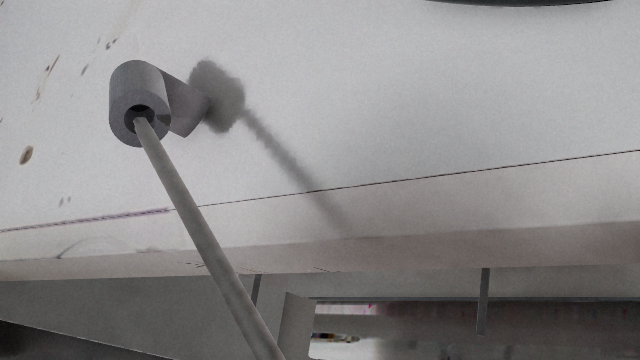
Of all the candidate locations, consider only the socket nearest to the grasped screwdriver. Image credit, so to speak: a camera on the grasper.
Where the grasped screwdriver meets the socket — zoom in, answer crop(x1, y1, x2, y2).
crop(100, 60, 200, 160)
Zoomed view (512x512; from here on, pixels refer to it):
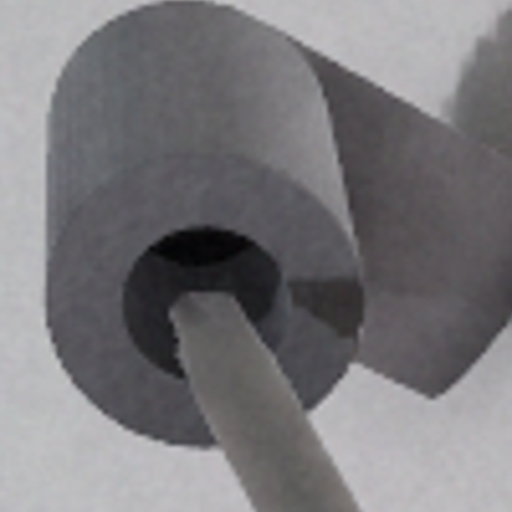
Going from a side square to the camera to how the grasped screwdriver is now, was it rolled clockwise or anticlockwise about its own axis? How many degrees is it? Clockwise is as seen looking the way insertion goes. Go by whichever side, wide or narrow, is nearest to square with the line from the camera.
clockwise, 14.9°
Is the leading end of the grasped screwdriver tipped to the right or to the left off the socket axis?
left
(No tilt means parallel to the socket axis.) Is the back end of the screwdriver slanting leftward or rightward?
It slants rightward.
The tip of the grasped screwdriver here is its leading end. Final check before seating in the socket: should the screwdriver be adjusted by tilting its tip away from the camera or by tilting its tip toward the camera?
It should be adjusted by tilting its tip 8.4° away from the camera.
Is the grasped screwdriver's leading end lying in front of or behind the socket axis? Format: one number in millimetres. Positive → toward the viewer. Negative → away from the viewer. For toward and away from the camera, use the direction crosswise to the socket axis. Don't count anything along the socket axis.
+2.6
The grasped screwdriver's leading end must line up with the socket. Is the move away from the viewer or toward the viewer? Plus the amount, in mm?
away, 2.6 mm
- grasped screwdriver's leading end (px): (188, 295)
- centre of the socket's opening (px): (206, 305)
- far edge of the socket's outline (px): (213, 382)
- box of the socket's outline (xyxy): [122, 227, 290, 382]
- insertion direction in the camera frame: [-0.25, -0.40, 0.88]
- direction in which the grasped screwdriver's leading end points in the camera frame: [-0.43, -0.50, 0.75]
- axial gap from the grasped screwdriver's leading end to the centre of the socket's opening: 5.7 mm
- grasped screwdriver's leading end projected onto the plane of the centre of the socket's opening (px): (186, 264)
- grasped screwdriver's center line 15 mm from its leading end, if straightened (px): (196, 386)
